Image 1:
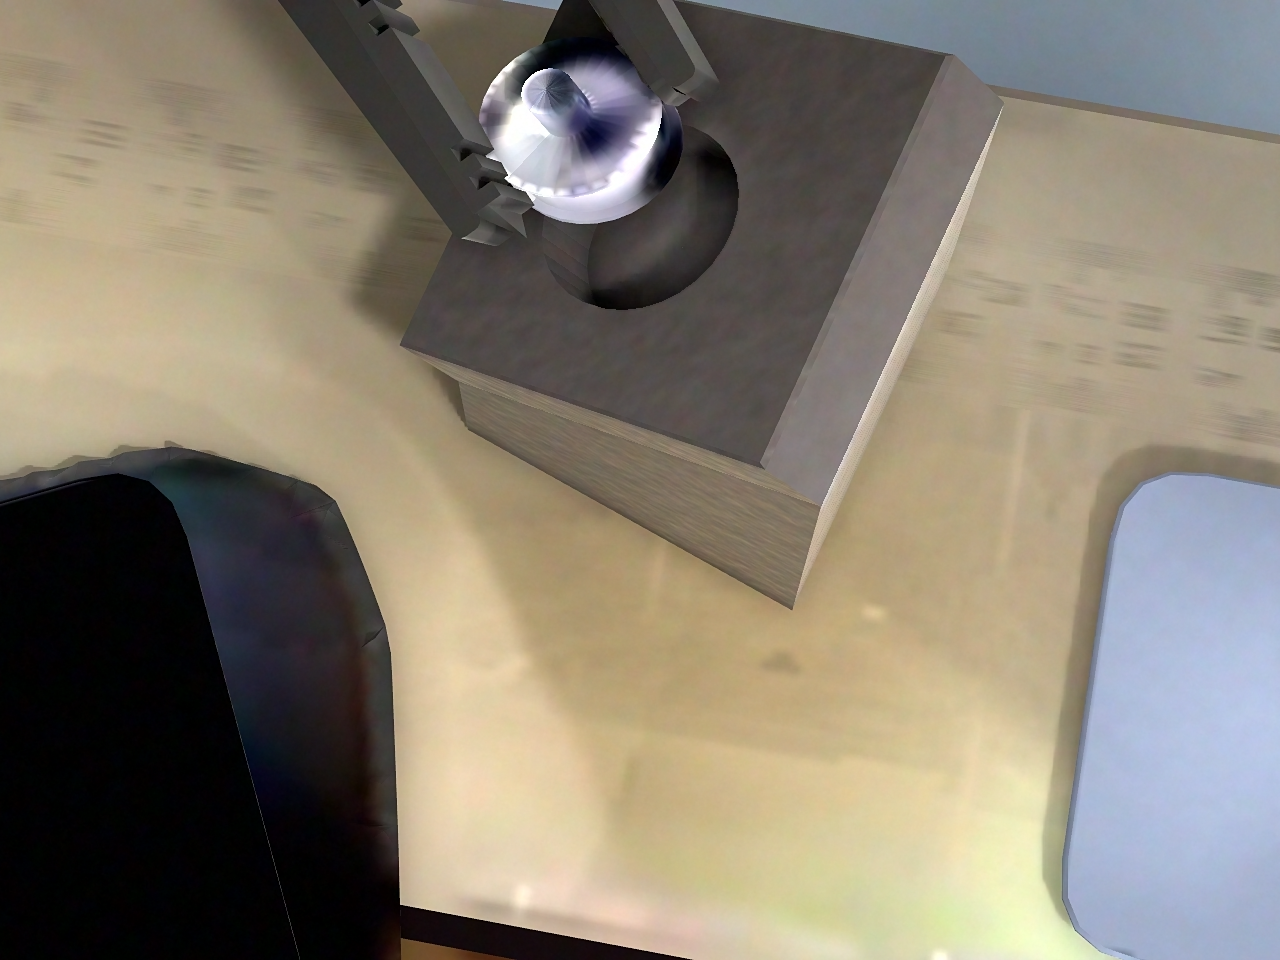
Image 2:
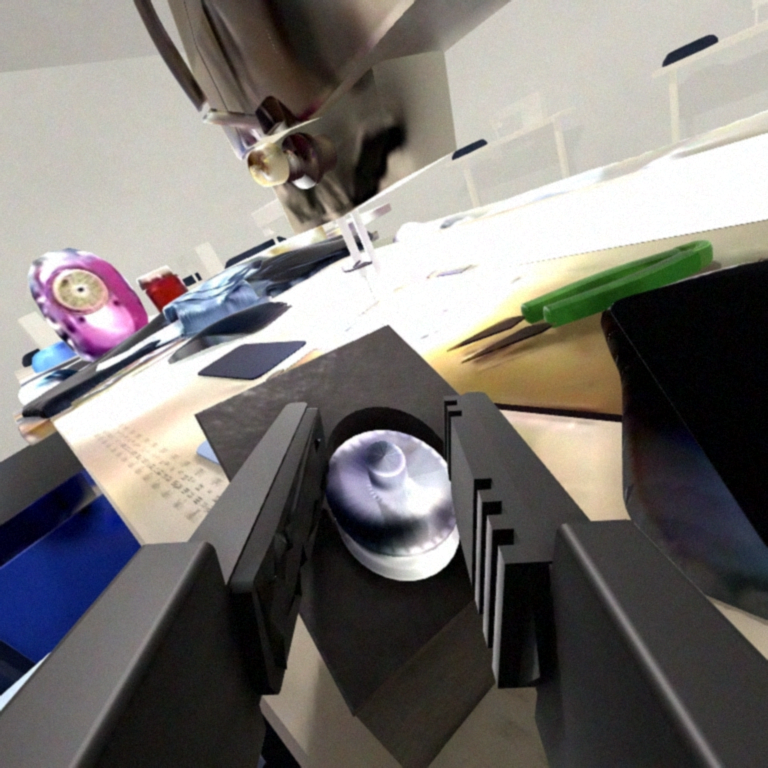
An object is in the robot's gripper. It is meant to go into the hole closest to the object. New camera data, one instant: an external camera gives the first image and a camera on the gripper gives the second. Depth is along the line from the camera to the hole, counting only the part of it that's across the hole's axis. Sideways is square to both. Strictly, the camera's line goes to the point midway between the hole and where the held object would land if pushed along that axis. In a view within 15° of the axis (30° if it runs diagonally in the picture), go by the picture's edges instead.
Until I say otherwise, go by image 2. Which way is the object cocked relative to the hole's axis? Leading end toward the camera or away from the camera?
toward
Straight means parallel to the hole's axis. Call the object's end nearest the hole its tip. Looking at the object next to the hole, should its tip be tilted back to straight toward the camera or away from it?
Its tip should be tilted back away from the camera.
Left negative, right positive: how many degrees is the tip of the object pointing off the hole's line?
9°
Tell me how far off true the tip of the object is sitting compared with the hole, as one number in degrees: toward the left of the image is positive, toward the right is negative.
-9°
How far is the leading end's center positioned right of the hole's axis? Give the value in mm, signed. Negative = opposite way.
+3
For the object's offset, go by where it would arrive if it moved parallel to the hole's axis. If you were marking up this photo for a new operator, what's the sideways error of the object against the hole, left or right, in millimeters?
Right, 3 mm
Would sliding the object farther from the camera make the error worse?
No
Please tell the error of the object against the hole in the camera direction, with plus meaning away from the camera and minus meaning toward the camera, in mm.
-11 mm
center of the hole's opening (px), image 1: (638, 214)
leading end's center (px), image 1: (593, 145)
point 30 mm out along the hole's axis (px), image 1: (491, 105)
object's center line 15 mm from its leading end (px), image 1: (540, 91)
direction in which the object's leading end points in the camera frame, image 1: [0.40, 0.33, 0.85]
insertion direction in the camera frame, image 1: [0.56, 0.35, 0.75]
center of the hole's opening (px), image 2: (391, 463)
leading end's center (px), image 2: (395, 513)
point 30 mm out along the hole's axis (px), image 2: (407, 369)
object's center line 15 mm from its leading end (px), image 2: (390, 467)
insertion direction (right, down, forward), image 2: [-0.07, 0.61, 0.79]
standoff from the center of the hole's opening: 3 mm
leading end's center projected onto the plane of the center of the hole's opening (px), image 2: (394, 517)
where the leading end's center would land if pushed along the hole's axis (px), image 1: (605, 154)
